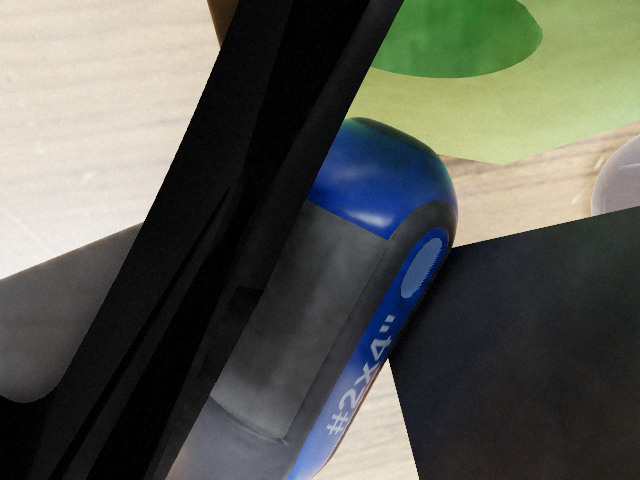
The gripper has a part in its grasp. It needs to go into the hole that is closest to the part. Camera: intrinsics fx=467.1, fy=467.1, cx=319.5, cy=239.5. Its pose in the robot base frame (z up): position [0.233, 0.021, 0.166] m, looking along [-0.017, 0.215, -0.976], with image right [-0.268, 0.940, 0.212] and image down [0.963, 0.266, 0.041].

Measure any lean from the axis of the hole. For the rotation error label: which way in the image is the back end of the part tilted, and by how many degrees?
Left, 19°
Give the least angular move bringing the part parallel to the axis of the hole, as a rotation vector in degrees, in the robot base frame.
[2, -14, 15]
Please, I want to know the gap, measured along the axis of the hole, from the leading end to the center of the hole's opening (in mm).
15.6 mm
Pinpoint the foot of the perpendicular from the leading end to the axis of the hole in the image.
[412, 130]
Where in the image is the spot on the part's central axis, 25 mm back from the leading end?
[335, 257]
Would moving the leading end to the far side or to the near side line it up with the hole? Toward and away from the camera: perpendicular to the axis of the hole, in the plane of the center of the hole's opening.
near side
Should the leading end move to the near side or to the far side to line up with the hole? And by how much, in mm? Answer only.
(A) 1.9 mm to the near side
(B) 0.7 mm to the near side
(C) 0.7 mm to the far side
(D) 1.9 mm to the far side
A
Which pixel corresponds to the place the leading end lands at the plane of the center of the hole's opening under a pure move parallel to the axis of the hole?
[415, 43]
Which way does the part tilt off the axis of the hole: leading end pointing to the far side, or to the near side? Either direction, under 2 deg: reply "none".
near side
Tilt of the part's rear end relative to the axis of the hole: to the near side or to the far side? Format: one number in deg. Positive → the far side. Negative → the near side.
8
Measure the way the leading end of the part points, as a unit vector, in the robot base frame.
[-0.96, 0.15, 0.23]
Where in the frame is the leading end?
[401, 132]
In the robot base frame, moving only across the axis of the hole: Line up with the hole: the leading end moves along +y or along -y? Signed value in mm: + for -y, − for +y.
-0.9
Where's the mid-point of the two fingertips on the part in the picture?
[317, 247]
